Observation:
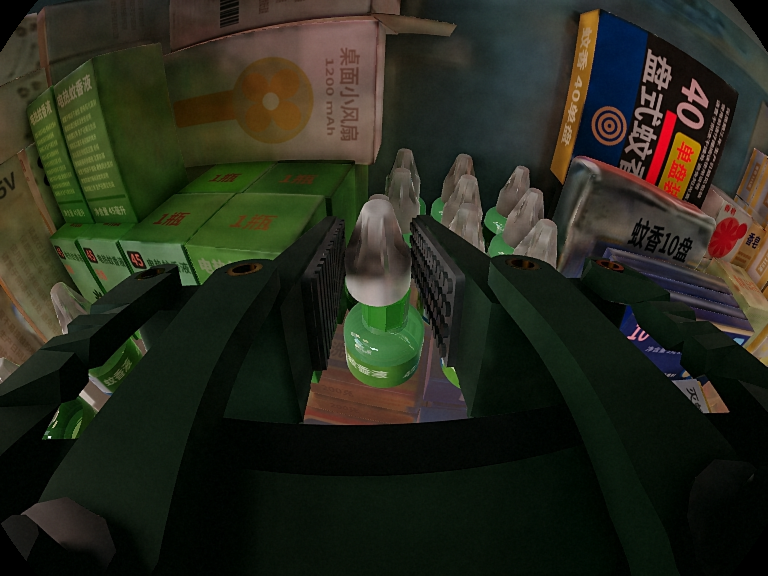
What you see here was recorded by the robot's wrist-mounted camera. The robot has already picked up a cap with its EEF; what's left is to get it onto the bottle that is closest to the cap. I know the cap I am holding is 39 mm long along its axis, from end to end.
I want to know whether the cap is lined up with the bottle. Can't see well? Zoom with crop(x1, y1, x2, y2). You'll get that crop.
crop(300, 150, 500, 350)
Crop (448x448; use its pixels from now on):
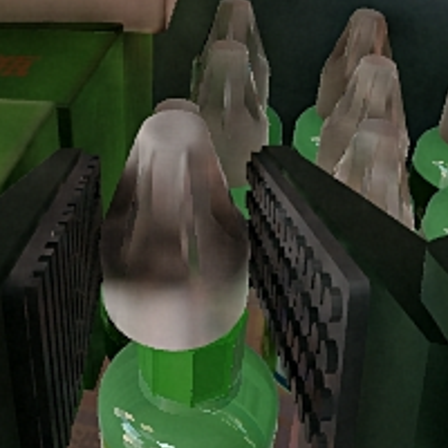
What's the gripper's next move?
Swing the cap's tail end 10 deg farther from the camera, pivoting on its lower end. Move the cap 4 mm right. Then slide it straight on.
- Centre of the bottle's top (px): (193, 311)
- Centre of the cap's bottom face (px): (175, 291)
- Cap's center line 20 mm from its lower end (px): (174, 216)
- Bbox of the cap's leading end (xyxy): [104, 238, 246, 351]
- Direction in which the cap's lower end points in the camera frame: [-0.01, 0.60, 0.80]
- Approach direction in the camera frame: [-0.03, 0.73, 0.68]
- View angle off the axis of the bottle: 47 deg
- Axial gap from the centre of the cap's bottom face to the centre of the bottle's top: 5 mm
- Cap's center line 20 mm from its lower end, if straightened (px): (177, 203)
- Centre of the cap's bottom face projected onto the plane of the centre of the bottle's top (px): (174, 311)
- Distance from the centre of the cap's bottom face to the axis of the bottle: 4 mm
